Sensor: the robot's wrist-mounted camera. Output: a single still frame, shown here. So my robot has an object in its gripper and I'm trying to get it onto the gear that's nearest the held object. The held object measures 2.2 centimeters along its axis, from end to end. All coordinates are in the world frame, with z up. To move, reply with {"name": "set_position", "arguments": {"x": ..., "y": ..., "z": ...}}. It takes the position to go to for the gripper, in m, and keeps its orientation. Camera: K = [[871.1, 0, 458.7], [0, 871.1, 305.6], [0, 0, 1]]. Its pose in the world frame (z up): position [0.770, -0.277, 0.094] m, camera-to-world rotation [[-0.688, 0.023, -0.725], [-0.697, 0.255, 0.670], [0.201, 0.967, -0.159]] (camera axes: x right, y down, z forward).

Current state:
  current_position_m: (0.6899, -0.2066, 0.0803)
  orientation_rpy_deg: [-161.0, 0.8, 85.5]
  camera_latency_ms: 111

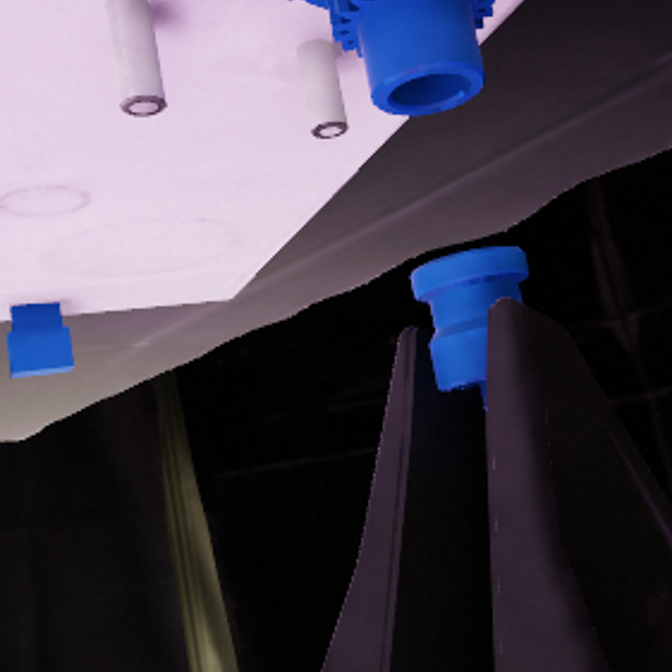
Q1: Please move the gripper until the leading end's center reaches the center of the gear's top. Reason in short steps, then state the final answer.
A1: Now at (0.6899, -0.2066, 0.0803)
Move by (-0.0011, 0.0013, -0.0234)
x: 0.6899 - 0.0011 = 0.6888
y: -0.2066 + 0.0013 = -0.2053
z: 0.0803 - 0.0234 = 0.0569
So: {"name": "set_position", "arguments": {"x": 0.6888, "y": -0.2053, "z": 0.0569}}
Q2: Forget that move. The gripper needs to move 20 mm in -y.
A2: {"name": "set_position", "arguments": {"x": 0.6899, "y": -0.2266, "z": 0.0803}}
